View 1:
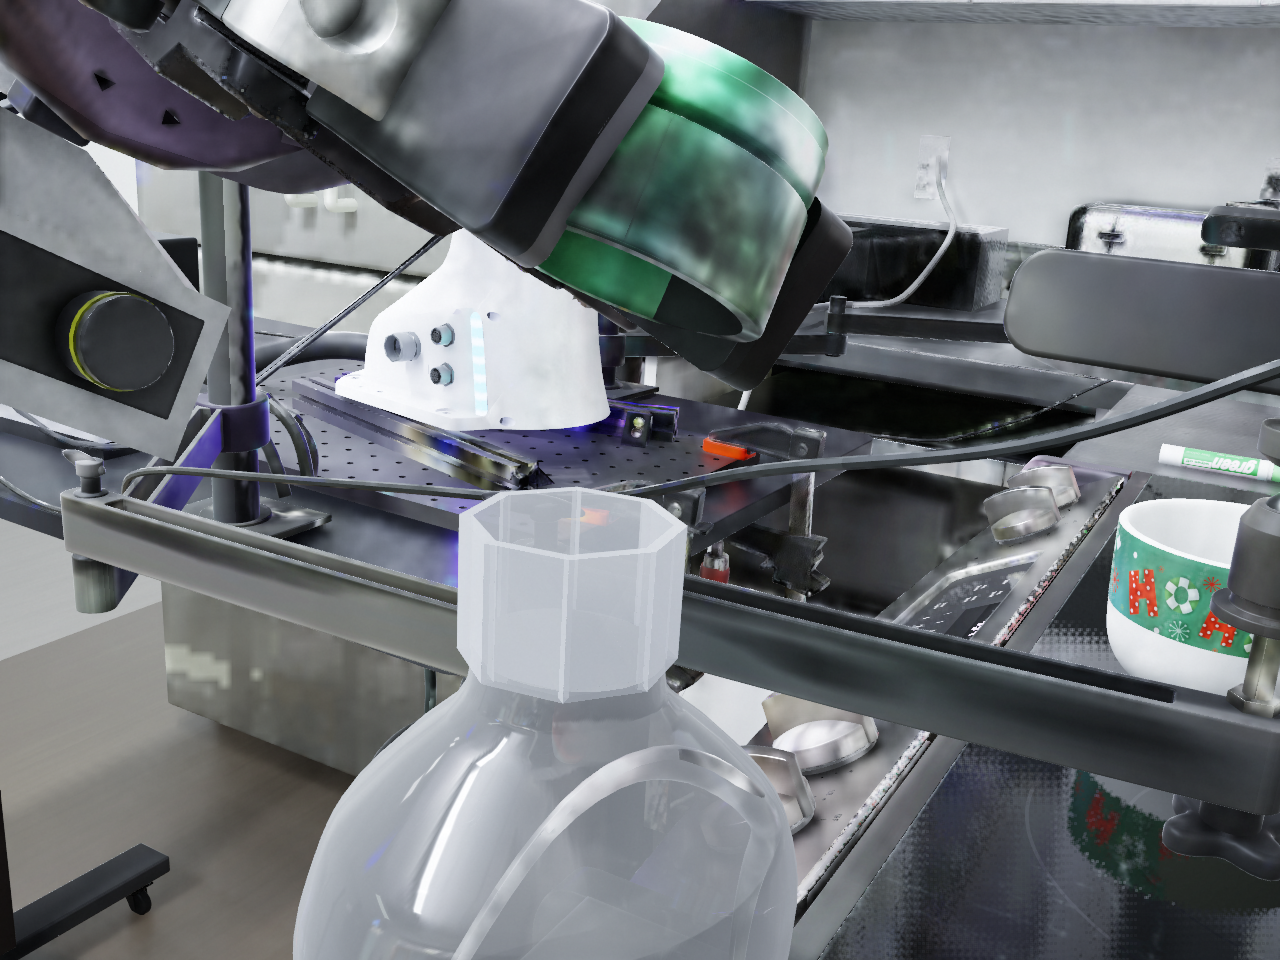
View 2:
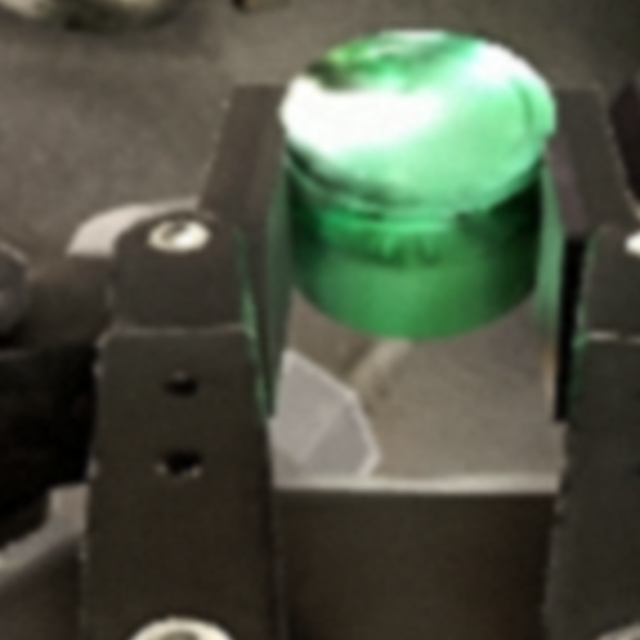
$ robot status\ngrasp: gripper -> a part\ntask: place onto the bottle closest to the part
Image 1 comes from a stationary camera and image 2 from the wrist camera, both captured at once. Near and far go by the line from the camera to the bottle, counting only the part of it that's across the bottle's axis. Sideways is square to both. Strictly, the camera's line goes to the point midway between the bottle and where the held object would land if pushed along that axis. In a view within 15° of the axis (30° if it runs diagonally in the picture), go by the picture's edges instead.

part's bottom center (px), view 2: (415, 244)
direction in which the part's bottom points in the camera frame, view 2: [0.01, 0.82, 0.57]
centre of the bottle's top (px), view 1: (573, 519)
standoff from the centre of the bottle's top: 27.8 mm
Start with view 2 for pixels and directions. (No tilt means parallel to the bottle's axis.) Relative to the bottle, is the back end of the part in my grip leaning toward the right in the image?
No
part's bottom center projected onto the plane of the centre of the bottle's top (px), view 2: (313, 383)
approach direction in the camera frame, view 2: [-0.45, 0.72, 0.53]
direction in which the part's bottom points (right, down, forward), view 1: [-0.38, 0.93, -0.05]
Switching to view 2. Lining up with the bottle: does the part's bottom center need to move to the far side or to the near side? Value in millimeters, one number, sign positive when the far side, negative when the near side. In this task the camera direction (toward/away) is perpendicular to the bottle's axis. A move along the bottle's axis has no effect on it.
-8.7
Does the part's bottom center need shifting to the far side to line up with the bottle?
no
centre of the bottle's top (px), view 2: (287, 426)
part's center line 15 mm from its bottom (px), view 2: (415, 145)
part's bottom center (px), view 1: (617, 280)
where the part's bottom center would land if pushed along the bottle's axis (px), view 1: (604, 545)
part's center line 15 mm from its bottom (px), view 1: (673, 142)
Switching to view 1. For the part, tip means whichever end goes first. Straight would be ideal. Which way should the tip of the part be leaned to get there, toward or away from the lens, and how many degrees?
Away from the lens, 19.1°
